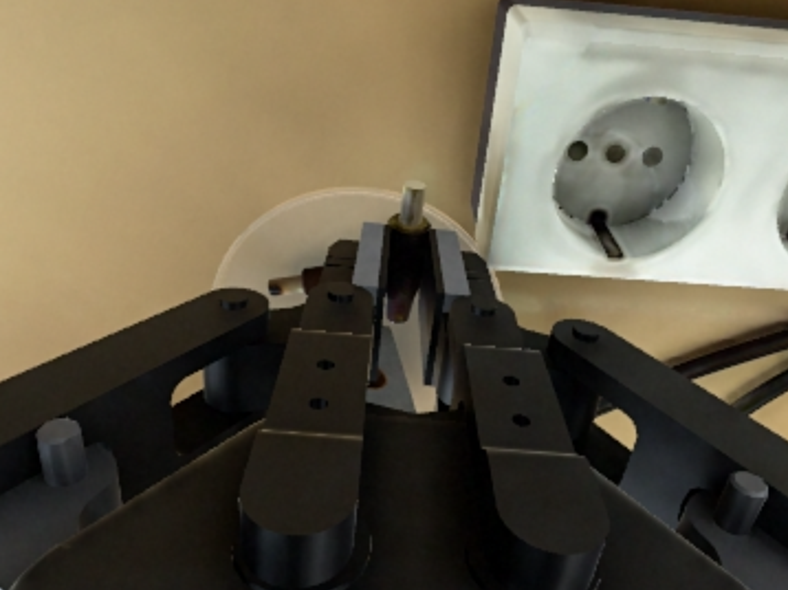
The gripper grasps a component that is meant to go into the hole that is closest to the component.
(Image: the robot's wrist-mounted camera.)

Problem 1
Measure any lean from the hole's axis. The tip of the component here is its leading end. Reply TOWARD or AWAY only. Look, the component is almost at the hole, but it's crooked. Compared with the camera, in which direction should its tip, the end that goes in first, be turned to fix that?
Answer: TOWARD
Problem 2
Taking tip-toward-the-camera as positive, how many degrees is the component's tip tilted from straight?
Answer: -6 degrees
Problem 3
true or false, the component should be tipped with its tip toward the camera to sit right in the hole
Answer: true
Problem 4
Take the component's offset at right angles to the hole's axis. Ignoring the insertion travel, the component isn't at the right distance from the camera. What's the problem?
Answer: It's too close to the camera.
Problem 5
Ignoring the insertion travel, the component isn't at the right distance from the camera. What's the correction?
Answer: Move it farther from the camera.
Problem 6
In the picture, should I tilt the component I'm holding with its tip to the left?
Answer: Yes
